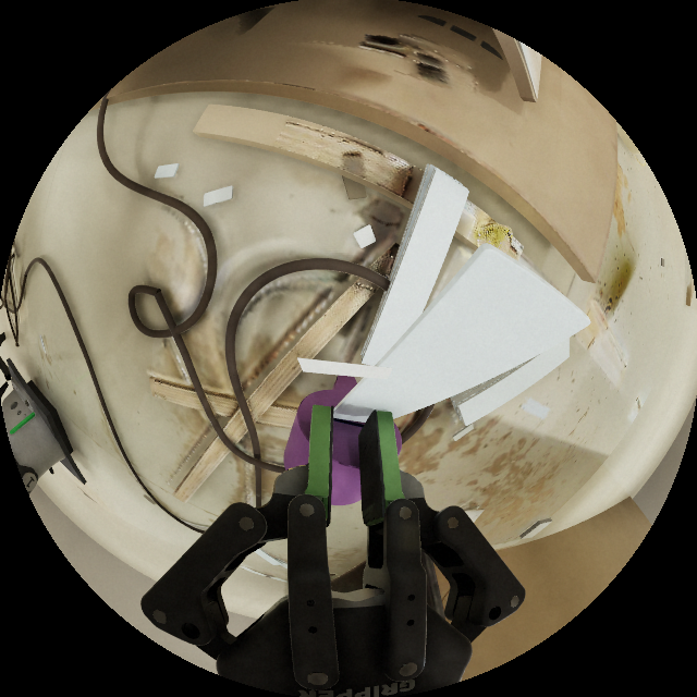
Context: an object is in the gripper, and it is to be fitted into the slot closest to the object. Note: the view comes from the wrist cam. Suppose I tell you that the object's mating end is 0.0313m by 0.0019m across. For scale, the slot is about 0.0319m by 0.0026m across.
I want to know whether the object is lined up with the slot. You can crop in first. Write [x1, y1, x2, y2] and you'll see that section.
[300, 240, 520, 460]
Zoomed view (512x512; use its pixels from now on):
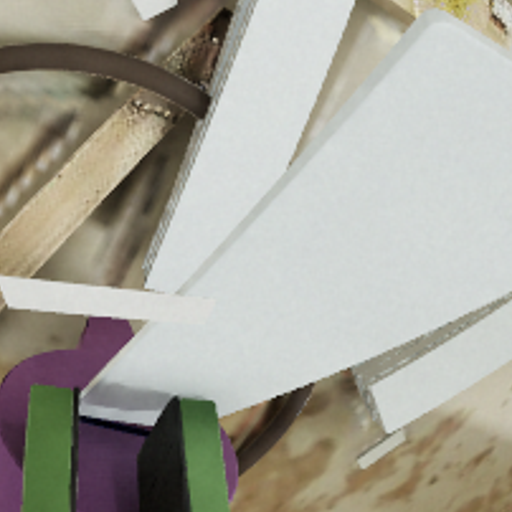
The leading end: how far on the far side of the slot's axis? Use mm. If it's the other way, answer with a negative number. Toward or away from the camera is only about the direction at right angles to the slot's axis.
1.8
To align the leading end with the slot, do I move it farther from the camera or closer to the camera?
closer
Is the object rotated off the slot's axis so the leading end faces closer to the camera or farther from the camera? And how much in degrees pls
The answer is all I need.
farther, 39°
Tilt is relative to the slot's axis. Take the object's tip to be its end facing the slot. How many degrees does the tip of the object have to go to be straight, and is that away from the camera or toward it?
39°, toward the camera
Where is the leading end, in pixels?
[126, 418]
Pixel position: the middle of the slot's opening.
[123, 428]
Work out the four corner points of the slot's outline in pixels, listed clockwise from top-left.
[62, 410], [180, 437], [181, 444], [62, 417]
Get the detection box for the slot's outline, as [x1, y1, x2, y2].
[62, 410, 181, 444]
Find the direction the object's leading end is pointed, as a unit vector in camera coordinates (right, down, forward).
[-0.23, 0.41, 0.88]
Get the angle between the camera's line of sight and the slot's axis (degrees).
52°
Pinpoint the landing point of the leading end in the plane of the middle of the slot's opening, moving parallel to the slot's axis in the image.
[124, 423]
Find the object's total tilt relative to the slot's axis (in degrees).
40°
